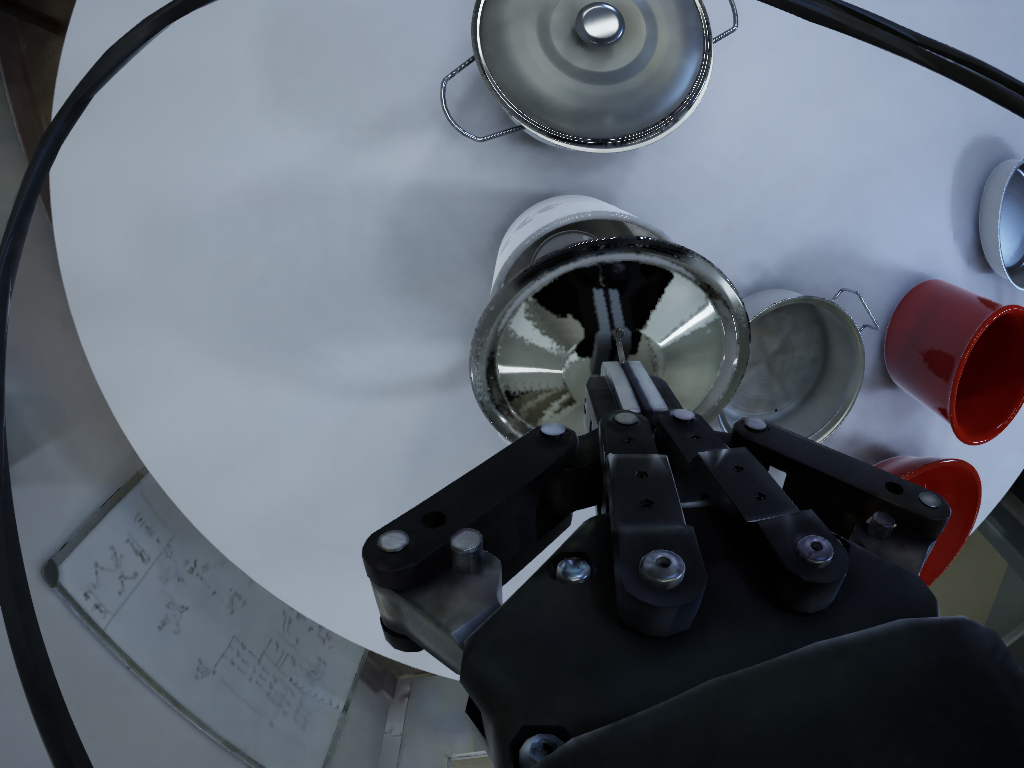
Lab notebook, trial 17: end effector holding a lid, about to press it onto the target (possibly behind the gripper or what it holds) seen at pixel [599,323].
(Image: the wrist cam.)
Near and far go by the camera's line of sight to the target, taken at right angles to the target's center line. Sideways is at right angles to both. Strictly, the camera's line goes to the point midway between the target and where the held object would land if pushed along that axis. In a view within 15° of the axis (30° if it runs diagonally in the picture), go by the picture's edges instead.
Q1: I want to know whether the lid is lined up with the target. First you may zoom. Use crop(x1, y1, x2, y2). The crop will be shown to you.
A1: crop(280, 150, 780, 650)
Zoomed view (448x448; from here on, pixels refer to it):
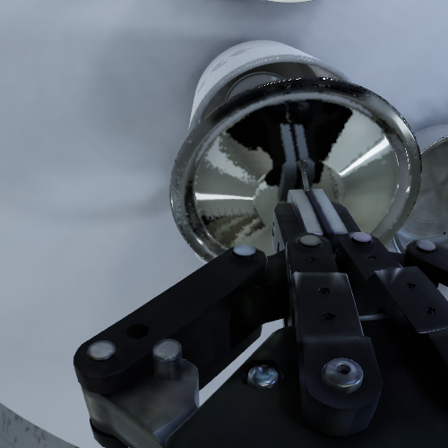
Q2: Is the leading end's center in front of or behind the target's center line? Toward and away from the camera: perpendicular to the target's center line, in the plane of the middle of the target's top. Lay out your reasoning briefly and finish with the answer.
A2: Leading end at (298, 193), target at (286, 155)
Gap along the axis ≈ 11.7 mm
Pushed straight on, it lands at (293, 182)
Its miss has a component of 27.1 px away from the viewer
Scale that way ≈ 2.29 px/mm
Offset = 27.1 / 2.29 = 11.8 mm
So: behind
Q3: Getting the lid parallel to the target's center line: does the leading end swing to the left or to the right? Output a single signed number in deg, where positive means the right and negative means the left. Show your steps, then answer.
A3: Leading end at (298, 193)
10 mm back along its center line: (302, 209)
If it were straight, that would be at (303, 203)
The difference has a component of 3.0 px to the left
At about 2.69 px/mm, that's 3.0 / 2.69 = 1.1 mm
Its tail end leans asin(1.1 / 10) = 6° that way, so its leading end points to the right
So: -6
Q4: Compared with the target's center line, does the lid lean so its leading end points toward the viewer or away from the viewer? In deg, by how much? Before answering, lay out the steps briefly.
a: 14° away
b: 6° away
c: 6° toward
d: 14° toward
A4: If it were straight, the lid would be seen about 25° from end-on
It's seen about 39° from end-on
Its tail end leans 39 - 25 = 14° away from the viewer, so its leading end points toward the viewer
So: d
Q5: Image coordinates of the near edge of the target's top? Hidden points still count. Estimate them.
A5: (241, 65)
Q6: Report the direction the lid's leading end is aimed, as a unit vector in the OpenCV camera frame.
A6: [0.00, -0.64, 0.77]
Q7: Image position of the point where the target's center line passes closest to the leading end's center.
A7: (291, 165)
